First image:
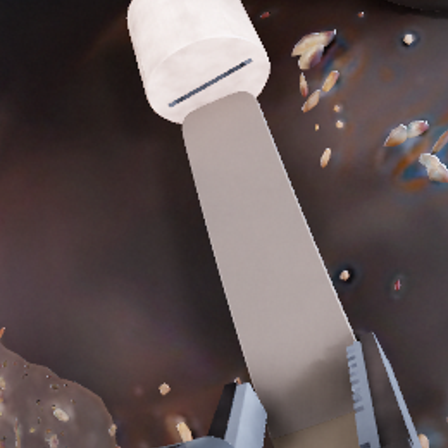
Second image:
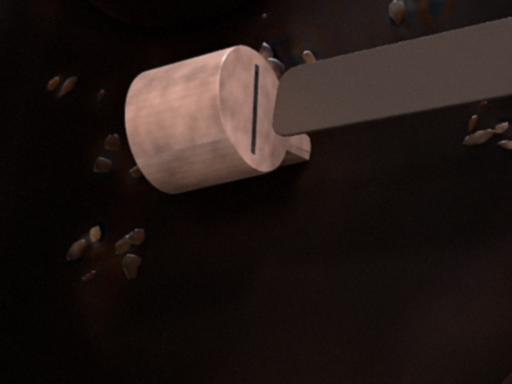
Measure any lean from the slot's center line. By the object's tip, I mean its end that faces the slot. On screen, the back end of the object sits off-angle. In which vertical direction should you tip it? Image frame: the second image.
Up
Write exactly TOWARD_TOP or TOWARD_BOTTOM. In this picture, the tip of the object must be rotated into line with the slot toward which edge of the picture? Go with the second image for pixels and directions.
TOWARD_BOTTOM
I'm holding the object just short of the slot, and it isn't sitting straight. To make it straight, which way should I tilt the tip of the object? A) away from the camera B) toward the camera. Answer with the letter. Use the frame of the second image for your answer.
B
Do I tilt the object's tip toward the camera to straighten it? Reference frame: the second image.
Yes.
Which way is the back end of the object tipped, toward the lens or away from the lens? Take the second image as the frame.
Toward the lens
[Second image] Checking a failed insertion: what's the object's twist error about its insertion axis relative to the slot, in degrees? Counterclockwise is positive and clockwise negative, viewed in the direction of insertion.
-6°
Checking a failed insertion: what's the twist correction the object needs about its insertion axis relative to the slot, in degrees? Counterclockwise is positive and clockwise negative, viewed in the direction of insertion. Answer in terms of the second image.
6°
